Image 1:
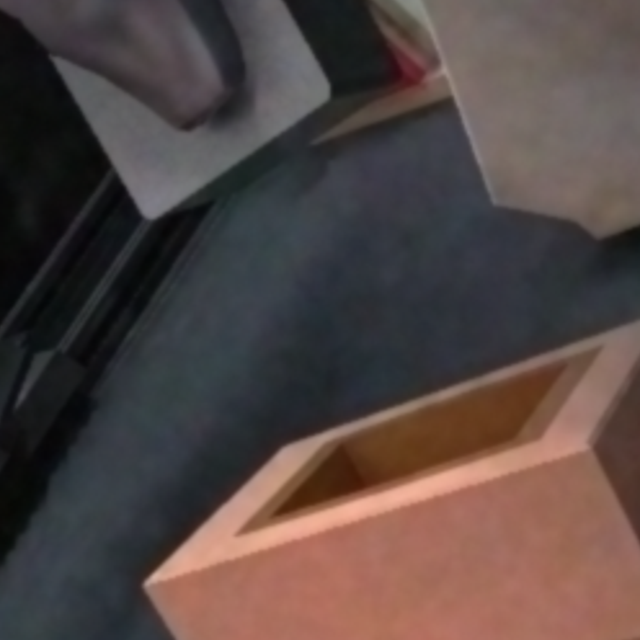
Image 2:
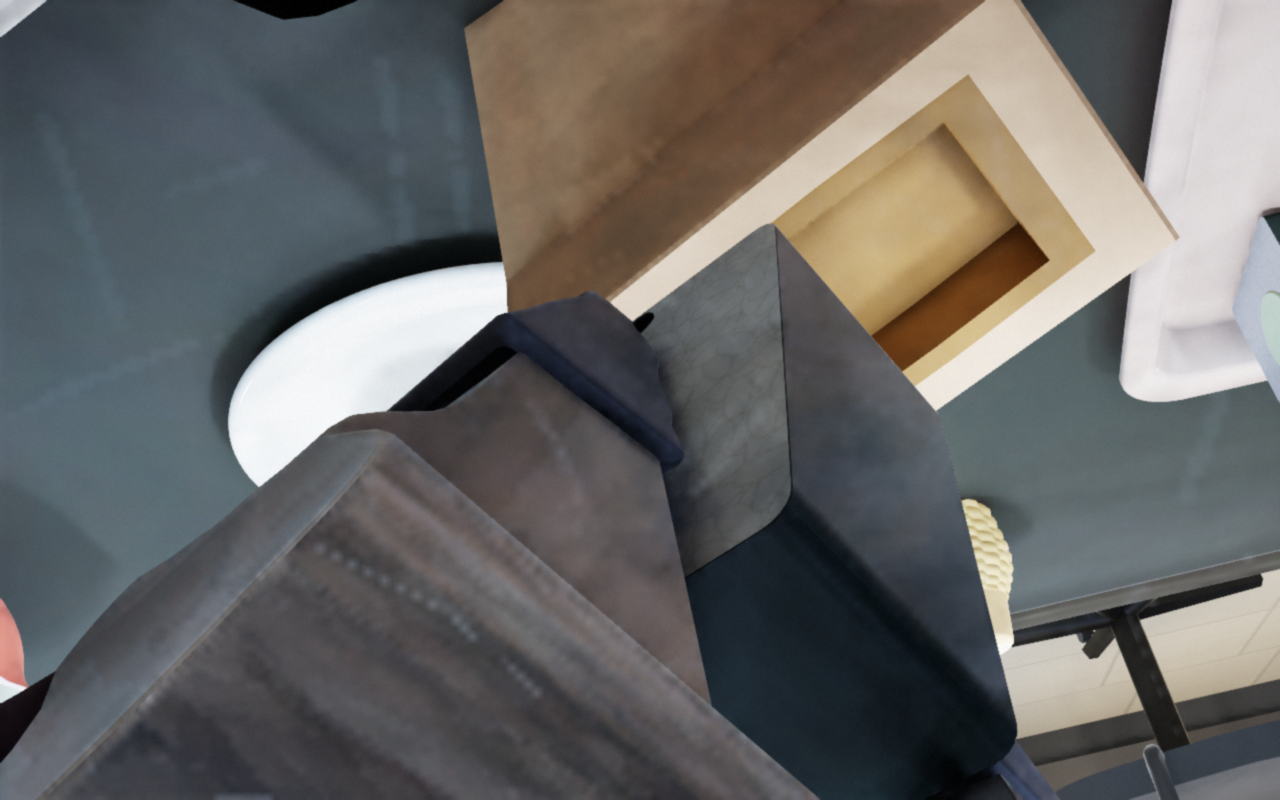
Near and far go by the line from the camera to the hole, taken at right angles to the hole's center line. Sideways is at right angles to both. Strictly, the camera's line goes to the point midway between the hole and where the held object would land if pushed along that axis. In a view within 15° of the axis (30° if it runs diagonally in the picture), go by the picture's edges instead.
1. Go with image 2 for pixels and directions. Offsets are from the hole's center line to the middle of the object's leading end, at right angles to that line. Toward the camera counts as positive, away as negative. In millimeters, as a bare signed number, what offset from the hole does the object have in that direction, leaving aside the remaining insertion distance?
18

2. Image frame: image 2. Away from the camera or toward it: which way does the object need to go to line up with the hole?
away

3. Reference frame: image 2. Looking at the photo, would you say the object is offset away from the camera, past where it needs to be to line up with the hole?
No

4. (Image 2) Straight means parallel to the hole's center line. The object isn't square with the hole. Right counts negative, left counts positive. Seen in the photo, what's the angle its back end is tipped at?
8°

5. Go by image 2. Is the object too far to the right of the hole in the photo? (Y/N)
N

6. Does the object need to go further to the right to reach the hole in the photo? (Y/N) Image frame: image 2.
Y

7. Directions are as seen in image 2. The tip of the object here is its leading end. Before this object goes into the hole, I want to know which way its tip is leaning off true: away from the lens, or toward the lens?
Away from the lens

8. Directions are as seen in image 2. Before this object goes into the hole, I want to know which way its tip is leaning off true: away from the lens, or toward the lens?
Away from the lens

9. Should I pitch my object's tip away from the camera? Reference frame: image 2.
No.
